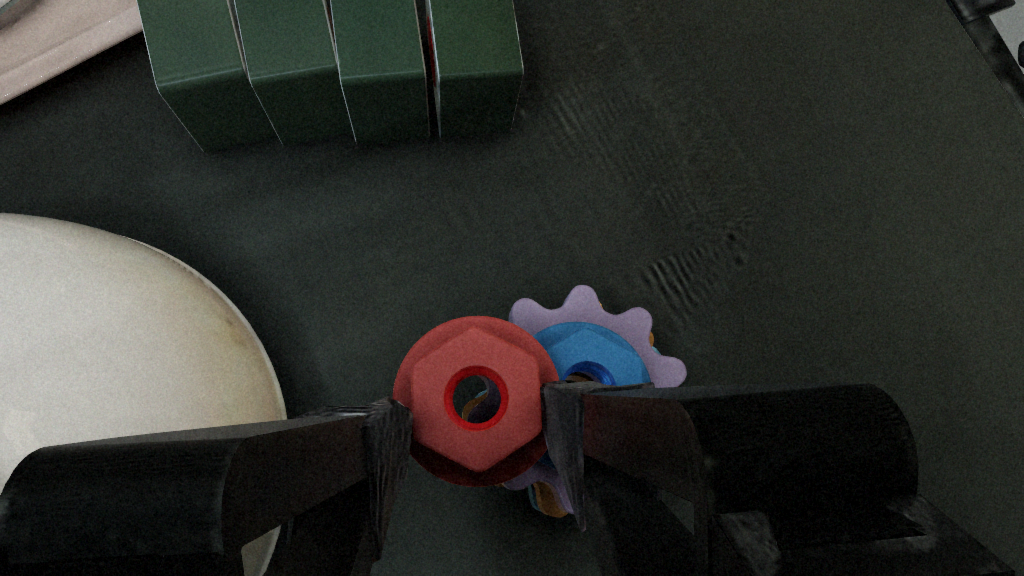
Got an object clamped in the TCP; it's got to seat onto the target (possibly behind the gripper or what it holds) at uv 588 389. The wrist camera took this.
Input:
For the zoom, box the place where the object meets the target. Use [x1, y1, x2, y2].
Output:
[190, 26, 740, 576]
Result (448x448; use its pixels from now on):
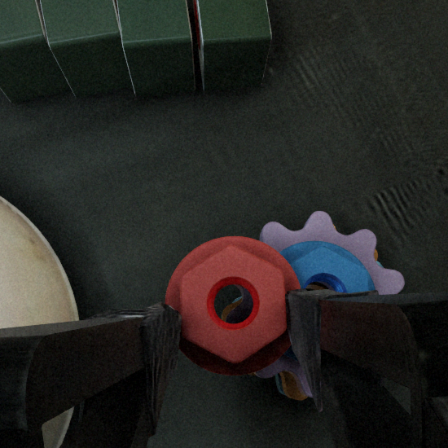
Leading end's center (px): [234, 304]
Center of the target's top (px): [324, 296]
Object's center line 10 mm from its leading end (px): [233, 303]
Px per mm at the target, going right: 3.8
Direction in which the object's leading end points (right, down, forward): [-0.03, 0.17, 0.98]
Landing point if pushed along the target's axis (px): [233, 305]
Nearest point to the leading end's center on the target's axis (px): [326, 295]
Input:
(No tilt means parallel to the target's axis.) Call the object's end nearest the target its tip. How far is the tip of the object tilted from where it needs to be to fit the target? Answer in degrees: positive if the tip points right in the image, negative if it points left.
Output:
+3°
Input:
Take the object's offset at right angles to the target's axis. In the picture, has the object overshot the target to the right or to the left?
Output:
It has overshot to the left.
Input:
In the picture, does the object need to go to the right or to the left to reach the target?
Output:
It needs to go to the right.
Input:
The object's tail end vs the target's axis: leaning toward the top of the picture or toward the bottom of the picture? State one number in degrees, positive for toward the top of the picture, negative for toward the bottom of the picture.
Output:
-4
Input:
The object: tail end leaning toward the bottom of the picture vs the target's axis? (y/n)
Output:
Yes
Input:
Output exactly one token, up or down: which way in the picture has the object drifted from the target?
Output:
down
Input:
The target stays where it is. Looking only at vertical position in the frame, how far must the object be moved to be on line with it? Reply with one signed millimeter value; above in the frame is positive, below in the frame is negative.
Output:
+2.6 mm
